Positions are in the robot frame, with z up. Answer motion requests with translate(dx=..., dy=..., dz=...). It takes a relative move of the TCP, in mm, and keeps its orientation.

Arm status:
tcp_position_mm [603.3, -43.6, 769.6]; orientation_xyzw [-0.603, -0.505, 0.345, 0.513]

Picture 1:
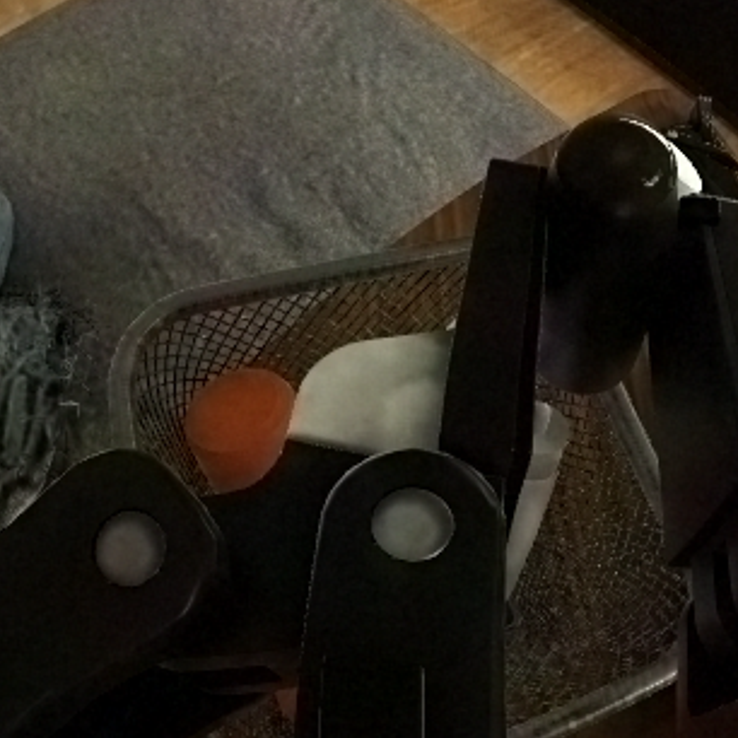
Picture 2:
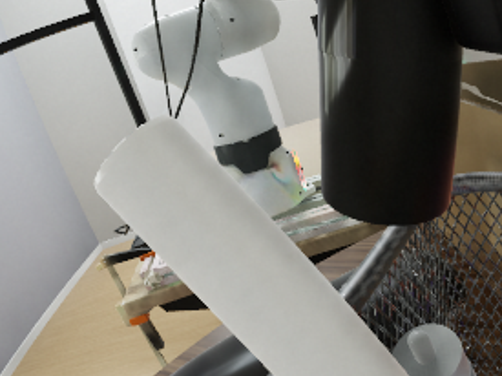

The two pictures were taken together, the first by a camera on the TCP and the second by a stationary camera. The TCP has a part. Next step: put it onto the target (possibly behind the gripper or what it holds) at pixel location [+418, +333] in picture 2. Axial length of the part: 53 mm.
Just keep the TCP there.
translate(dx=0.0, dy=0.0, dz=0.0)

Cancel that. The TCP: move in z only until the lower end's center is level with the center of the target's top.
translate(dx=0.0, dy=0.0, dz=-28.1)
